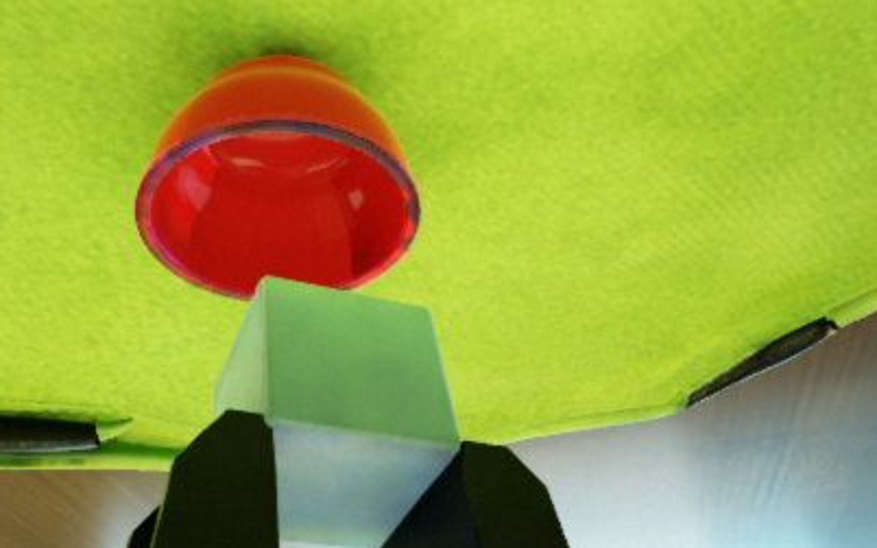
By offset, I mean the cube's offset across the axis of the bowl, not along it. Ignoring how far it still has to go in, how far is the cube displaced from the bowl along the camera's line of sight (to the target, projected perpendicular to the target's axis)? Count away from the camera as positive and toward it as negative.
-7.6 mm
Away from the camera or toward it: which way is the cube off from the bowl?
toward
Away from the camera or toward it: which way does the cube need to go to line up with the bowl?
away
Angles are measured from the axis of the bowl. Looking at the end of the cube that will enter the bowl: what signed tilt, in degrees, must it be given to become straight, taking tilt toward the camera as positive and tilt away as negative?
10°
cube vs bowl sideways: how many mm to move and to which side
6.0 mm, left
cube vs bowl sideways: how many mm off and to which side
6.0 mm, right
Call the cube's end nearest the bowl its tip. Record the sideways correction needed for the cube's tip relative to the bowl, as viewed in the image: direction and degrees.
Right, 3°
